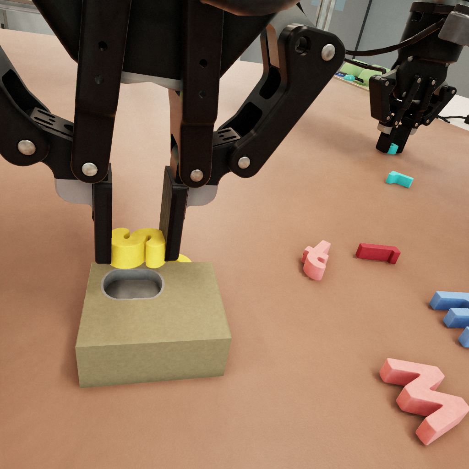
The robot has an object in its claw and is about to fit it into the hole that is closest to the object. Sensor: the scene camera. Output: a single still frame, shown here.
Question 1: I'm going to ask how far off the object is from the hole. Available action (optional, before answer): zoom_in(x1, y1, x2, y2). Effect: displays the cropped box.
zoom_in(70, 200, 210, 340)
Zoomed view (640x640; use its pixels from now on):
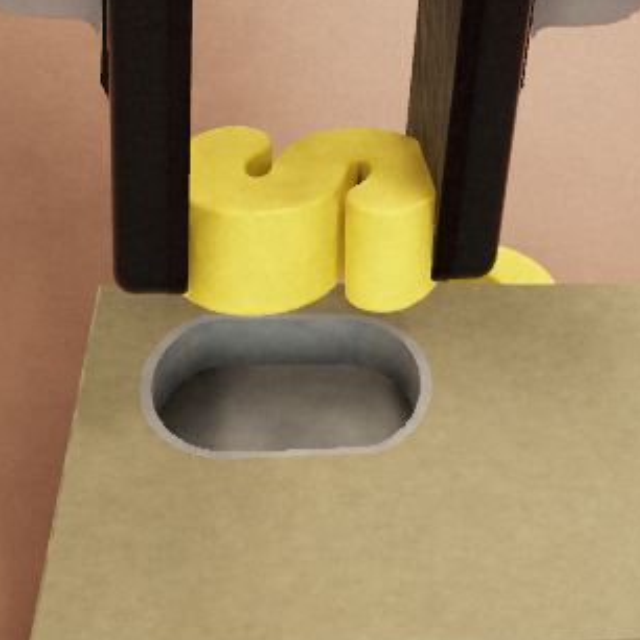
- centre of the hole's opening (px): [288, 380]
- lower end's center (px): [308, 266]
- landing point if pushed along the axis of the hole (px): [306, 393]
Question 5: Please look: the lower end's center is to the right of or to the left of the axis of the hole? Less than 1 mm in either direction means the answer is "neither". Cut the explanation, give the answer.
right
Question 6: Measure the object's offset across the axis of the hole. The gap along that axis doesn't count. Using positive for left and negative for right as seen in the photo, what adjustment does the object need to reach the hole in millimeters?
+1.7 mm
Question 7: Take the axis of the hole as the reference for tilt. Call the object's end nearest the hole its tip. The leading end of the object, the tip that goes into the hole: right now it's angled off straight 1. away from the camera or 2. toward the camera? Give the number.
2
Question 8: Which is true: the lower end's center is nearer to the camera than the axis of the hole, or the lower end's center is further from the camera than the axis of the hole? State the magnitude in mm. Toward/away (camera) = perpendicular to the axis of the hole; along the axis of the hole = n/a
nearer, 2.0 mm
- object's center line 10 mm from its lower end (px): [308, 173]
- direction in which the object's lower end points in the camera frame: [-0.11, 0.91, 0.40]
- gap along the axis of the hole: 16.2 mm
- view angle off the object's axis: 61.7°
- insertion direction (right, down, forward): [-0.15, 0.84, 0.52]
